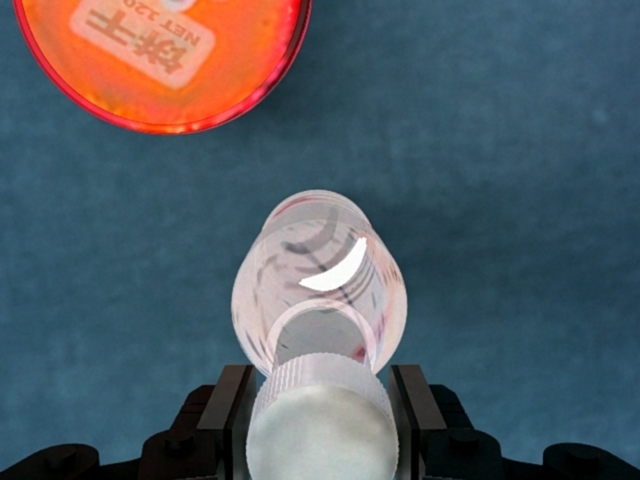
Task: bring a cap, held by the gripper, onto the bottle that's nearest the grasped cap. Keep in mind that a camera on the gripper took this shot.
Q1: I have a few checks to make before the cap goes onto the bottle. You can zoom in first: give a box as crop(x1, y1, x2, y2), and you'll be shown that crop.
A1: crop(180, 190, 470, 480)
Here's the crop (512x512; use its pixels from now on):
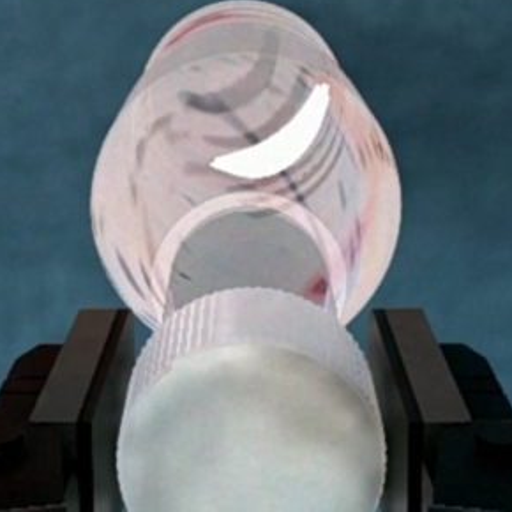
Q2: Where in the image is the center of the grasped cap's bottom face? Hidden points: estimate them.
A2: [251, 403]
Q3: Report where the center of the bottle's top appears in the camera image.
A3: [249, 288]
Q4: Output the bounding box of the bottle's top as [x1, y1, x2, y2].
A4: [150, 193, 347, 382]
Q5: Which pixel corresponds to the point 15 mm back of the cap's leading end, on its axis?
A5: [251, 458]
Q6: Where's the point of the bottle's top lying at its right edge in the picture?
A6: [348, 285]
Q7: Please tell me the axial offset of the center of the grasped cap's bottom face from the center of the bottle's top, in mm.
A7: 34.0 mm
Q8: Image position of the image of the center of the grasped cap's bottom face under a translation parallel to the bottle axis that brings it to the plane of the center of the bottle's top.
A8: [248, 313]
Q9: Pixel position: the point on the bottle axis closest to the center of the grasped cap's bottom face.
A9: [252, 373]
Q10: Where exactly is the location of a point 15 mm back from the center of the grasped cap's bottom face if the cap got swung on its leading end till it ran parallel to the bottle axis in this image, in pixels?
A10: [253, 456]
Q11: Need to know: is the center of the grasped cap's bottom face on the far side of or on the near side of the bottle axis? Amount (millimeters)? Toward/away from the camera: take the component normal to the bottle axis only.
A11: Far side, 4.2 mm
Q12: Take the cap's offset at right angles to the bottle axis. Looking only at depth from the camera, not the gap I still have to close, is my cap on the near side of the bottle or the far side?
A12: It's on the far side.
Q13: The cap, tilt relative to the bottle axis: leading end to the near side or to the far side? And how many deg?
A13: Near side, 1°
